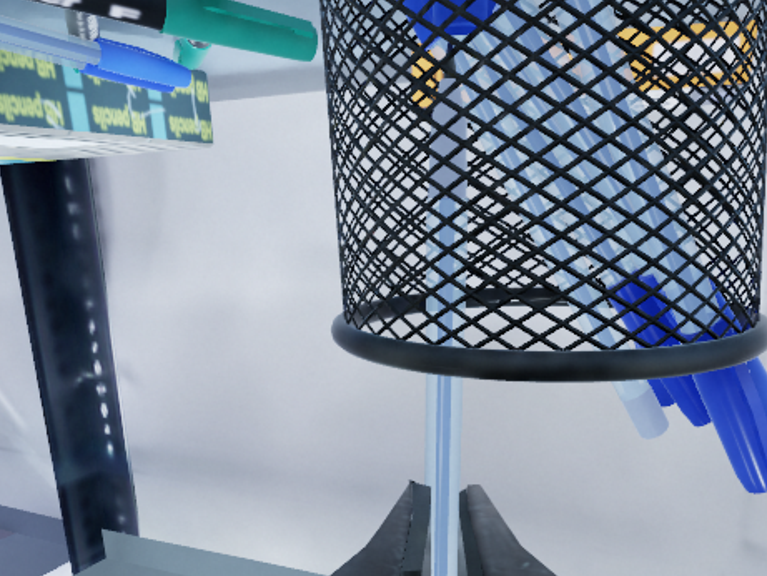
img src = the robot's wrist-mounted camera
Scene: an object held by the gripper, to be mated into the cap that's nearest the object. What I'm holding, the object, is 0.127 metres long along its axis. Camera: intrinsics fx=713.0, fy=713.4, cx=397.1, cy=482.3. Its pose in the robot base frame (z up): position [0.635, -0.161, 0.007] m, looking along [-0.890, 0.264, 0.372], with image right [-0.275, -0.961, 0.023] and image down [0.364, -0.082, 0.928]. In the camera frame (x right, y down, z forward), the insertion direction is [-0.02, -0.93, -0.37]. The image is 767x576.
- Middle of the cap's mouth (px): [461, 30]
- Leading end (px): [450, 39]
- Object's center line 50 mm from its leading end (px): [444, 336]
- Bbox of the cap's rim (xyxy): [439, 25, 483, 34]
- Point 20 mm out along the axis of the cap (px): [460, 159]
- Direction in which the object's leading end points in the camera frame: [-0.01, -0.93, -0.36]
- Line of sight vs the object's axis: 79°
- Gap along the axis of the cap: 0.1 cm
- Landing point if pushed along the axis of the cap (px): [450, 30]
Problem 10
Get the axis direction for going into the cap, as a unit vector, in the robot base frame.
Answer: [0.00, 0.00, -1.00]
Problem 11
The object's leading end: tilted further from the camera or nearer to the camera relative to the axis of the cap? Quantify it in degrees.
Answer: Further, 1°
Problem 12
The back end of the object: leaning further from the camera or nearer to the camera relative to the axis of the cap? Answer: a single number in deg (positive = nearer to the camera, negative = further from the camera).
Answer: 1
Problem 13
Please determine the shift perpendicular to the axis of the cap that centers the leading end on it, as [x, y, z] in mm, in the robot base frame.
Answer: [-0.7, -1.8, 0.0]
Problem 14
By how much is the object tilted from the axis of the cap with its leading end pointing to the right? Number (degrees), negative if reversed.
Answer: 1
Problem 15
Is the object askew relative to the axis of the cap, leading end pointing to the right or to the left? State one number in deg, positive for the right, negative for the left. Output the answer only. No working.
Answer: 1
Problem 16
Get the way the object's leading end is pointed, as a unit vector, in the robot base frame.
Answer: [-0.02, -0.01, -1.00]
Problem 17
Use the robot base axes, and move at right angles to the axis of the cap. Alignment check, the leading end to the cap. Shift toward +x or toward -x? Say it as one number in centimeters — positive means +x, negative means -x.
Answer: -0.1
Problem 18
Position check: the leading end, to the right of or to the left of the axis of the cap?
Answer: Left
